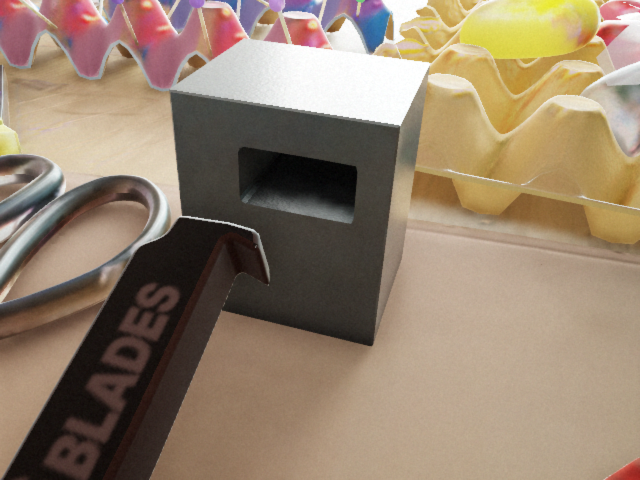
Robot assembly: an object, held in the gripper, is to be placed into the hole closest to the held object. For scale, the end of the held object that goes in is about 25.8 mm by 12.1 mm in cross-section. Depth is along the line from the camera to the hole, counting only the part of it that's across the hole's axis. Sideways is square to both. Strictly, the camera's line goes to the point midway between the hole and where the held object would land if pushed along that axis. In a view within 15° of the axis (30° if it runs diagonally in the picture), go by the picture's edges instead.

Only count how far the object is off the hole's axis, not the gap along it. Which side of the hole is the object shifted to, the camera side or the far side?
The far side, 6.4 mm.
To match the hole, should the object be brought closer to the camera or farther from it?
Closer
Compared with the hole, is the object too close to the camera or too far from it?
Too far
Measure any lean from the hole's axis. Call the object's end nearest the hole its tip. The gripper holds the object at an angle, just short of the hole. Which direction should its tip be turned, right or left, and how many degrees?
Right, 10 degrees
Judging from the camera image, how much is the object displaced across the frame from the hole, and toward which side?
7.3 mm toward the left
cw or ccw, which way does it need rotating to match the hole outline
cw
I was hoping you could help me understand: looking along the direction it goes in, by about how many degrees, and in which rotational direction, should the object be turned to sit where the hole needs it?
6° clockwise
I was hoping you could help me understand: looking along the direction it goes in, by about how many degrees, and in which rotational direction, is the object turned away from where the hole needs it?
6° counterclockwise
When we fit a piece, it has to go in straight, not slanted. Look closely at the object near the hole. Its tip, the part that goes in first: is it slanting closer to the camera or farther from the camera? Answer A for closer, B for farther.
A
